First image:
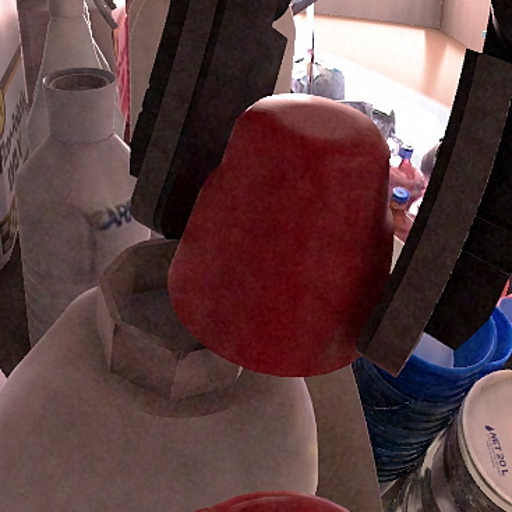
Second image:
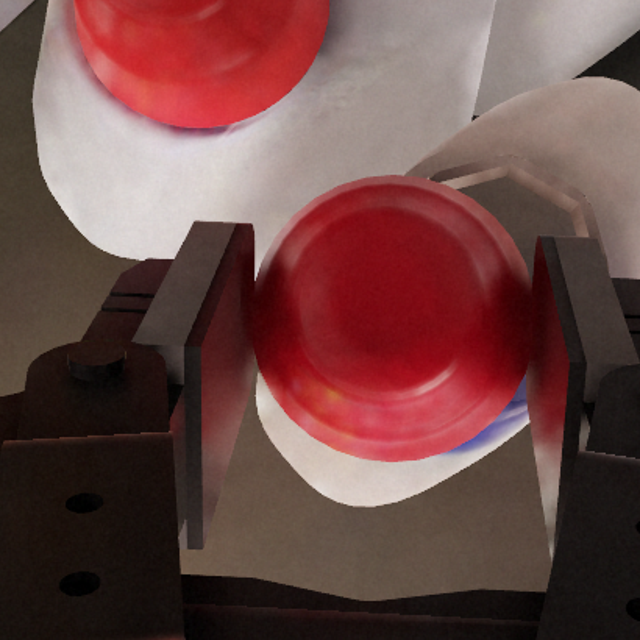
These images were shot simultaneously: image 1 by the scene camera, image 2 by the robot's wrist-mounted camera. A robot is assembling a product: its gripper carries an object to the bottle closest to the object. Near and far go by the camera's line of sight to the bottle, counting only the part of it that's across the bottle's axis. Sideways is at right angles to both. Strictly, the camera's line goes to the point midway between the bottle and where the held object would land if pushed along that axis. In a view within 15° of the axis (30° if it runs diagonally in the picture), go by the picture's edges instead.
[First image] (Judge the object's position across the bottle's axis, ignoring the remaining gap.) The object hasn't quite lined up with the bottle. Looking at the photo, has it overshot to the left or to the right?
It has overshot to the right.
